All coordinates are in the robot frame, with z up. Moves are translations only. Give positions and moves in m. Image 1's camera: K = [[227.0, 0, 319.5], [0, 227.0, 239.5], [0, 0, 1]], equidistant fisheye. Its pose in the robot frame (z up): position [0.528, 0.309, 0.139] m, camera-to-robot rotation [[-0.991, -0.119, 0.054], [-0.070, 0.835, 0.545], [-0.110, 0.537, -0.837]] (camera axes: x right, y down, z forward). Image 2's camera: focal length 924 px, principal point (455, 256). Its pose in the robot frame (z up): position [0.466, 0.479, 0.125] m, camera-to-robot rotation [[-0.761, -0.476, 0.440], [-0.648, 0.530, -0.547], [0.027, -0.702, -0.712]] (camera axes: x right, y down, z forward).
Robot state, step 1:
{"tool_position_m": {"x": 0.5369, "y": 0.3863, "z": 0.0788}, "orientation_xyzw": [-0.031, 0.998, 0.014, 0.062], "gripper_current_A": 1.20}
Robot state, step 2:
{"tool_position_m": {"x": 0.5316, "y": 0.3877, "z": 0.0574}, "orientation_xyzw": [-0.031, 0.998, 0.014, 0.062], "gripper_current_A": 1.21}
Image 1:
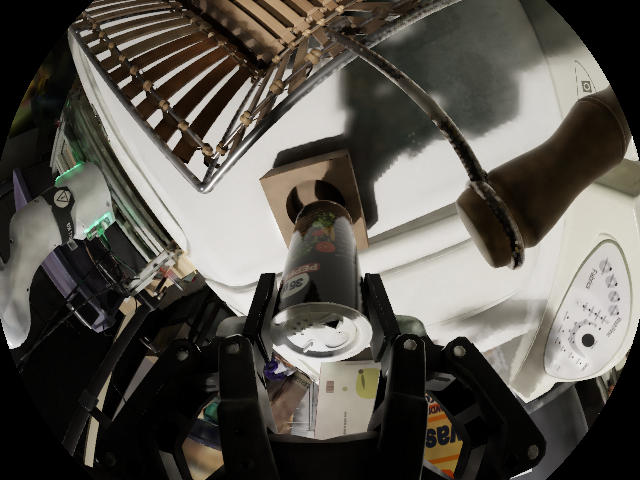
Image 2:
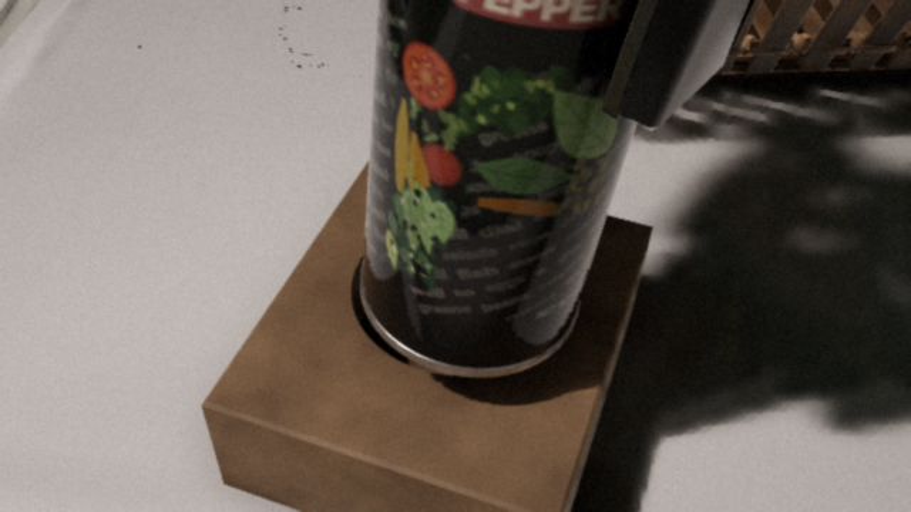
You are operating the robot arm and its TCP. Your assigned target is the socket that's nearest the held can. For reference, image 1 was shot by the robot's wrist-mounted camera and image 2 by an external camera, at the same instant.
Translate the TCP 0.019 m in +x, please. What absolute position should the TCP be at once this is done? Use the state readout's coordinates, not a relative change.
{"x": 0.5506, "y": 0.3877, "z": 0.0574}

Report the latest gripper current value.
1.21 A

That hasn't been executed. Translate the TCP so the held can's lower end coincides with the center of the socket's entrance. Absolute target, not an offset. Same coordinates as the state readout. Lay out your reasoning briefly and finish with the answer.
Now at {"x": 0.5316, "y": 0.3877, "z": 0.0574}
Move by {"x": 0.0079, "y": -0.0078, "z": -0.0117}
x: 0.5316 + 0.0079 = 0.5395
y: 0.3877 - 0.0078 = 0.3799
z: 0.0574 - 0.0117 = 0.0457
Answer: {"x": 0.5395, "y": 0.3799, "z": 0.0457}

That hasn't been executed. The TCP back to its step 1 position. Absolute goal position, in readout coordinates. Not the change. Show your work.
Now at {"x": 0.5316, "y": 0.3877, "z": 0.0574}
Move by {"x": 0.0053, "y": -0.0014, "z": 0.0214}
x: 0.5316 + 0.0053 = 0.5369
y: 0.3877 - 0.0014 = 0.3863
z: 0.0574 + 0.0214 = 0.0788
Answer: {"x": 0.5369, "y": 0.3863, "z": 0.0788}
